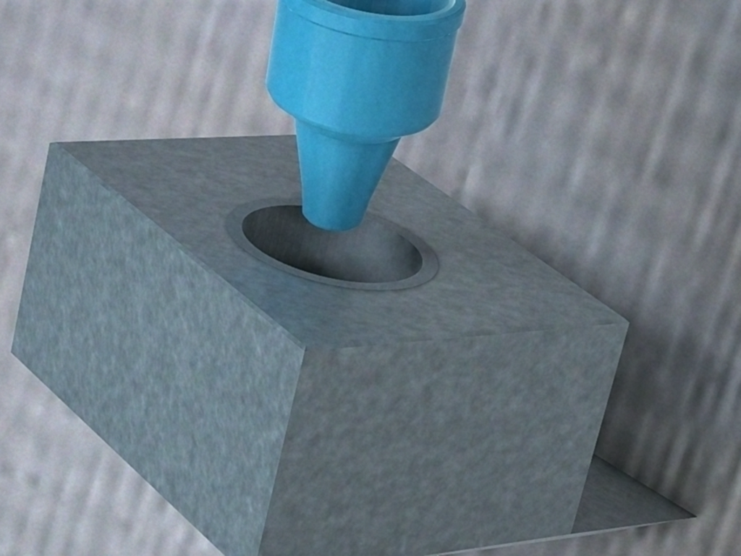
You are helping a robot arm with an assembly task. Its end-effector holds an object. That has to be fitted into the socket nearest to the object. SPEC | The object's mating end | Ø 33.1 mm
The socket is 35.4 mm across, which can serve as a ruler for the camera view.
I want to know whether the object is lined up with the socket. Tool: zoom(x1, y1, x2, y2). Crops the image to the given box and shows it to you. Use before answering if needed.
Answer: zoom(130, 0, 550, 420)
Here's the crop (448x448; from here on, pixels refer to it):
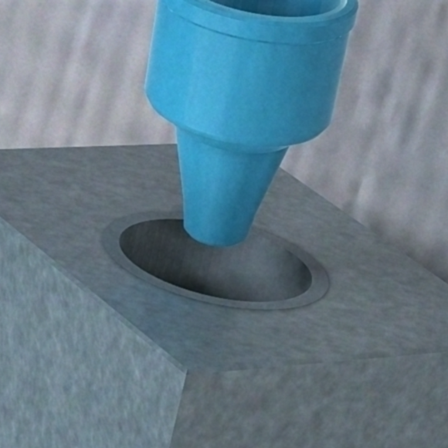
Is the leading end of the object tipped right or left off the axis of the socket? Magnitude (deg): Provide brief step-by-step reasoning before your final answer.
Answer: Leading end at [214, 234]
30 mm back along its center line: [242, 79]
If it were straight, that would be at [251, 77]
The difference has a component of 7.9 px left
At about 5.75 px/mm, that's 7.9 / 5.75 = 1.4 mm
Its rear end leans asin(1.4 / 30) = 3° that way, so its leading end points right
Final answer: 3° right
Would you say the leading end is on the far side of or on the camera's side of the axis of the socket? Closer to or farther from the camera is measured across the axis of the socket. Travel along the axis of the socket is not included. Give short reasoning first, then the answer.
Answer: Leading end at [214, 234], socket at [215, 259]
Gap along the axis ≈ 5.2 mm
Pushed straight in, it lands at [208, 261]
Its miss has a component of 3.2 px towards the camera
Scale that way ≈ 2.04 px/mm
Offset = 3.2 / 2.04 = 1.6 mm
Final answer: camera's side
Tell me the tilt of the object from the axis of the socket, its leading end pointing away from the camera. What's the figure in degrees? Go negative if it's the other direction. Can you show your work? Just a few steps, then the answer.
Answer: If it were straight, the object would be seen about 69° from end-on
It's seen about 65° from end-on
Its rear end leans 69 - 65 = 4° towards the camera, so its leading end points away from the camera
Final answer: 4
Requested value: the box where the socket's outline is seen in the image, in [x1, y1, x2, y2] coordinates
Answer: [119, 219, 311, 301]
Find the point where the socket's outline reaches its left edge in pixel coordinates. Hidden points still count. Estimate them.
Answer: [119, 237]
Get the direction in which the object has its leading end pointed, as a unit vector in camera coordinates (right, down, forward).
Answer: [-0.16, 0.89, 0.43]
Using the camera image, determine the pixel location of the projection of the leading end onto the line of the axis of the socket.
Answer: [222, 233]
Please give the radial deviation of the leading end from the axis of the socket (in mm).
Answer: 2.0
